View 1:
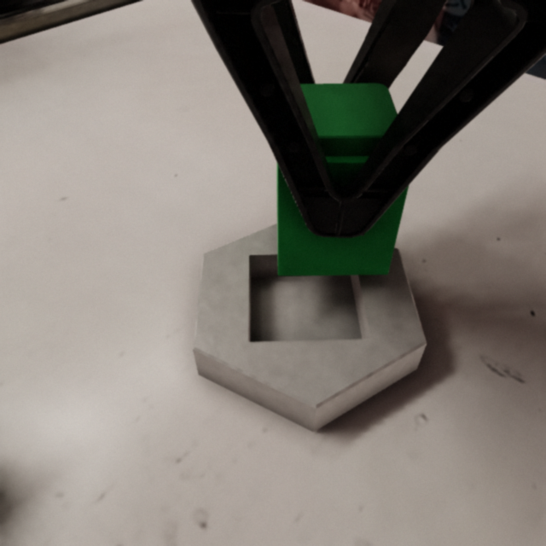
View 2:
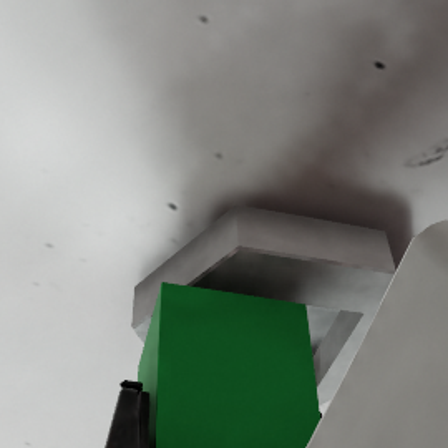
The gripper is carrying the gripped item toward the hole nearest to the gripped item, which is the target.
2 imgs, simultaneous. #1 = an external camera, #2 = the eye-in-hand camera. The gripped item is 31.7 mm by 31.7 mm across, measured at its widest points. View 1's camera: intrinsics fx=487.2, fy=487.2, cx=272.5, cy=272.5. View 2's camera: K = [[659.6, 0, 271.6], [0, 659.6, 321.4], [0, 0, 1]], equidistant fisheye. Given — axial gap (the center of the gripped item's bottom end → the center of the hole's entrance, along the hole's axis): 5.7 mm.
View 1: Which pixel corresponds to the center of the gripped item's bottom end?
(328, 238)
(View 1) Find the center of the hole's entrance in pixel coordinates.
(305, 293)
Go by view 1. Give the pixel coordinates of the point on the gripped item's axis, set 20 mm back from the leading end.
(333, 185)
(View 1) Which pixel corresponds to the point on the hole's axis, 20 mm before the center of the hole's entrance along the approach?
(308, 244)
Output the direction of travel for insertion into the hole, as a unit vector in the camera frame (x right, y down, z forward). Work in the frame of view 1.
[0.01, 0.68, 0.73]
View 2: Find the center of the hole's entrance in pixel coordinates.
(277, 346)
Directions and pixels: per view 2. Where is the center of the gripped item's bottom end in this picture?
(217, 337)
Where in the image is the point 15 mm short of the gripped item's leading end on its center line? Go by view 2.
(218, 393)
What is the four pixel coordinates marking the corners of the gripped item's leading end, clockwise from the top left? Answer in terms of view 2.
(161, 281), (306, 304), (262, 382), (138, 366)
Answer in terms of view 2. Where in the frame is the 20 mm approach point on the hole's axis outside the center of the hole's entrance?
(284, 415)
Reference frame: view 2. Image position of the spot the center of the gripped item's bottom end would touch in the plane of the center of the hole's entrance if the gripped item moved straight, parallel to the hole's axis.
(216, 317)
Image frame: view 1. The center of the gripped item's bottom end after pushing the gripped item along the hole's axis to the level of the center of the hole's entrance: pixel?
(327, 251)
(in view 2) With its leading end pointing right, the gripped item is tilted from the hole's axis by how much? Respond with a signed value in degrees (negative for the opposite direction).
0
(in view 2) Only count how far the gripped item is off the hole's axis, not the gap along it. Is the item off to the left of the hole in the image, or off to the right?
It's off to the left.
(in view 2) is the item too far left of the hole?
yes
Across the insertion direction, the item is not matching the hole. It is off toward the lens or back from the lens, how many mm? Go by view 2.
Toward the lens, 13.0 mm.
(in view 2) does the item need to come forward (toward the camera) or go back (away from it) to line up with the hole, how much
back, 13.0 mm
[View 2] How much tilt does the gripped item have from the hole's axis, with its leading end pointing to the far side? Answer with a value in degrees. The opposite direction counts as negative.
0
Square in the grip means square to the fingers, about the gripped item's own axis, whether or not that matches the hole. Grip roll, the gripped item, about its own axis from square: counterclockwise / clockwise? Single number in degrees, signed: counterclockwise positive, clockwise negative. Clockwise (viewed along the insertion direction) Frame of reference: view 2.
0
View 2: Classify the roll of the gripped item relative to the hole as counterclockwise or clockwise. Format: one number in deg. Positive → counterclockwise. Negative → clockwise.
-1
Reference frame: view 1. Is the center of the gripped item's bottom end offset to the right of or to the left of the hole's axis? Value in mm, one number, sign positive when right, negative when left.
5.5
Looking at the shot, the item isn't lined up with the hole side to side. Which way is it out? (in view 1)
Right
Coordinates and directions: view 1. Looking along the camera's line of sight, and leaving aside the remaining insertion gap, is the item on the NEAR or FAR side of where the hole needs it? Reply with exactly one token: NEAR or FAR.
FAR
